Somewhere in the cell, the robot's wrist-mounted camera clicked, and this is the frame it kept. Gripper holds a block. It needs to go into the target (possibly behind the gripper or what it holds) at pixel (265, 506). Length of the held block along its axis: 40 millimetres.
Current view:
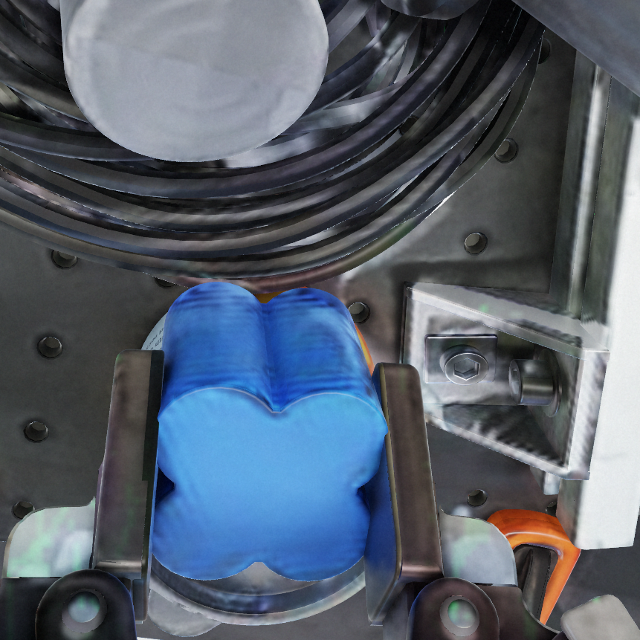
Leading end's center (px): x=256, y=369
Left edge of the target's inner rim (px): x=129, y=523
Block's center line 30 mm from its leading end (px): x=264, y=454
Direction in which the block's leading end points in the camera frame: [-0.13, -0.40, 0.91]
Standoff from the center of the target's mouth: 1 mm
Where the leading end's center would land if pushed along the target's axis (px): x=256, y=366
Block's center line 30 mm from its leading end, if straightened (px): x=265, y=452
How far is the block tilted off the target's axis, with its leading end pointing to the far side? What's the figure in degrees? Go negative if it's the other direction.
-1
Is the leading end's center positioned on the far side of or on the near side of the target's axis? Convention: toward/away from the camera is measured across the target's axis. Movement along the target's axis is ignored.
Near side
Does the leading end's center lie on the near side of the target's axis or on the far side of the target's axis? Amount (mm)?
Near side, 34 mm
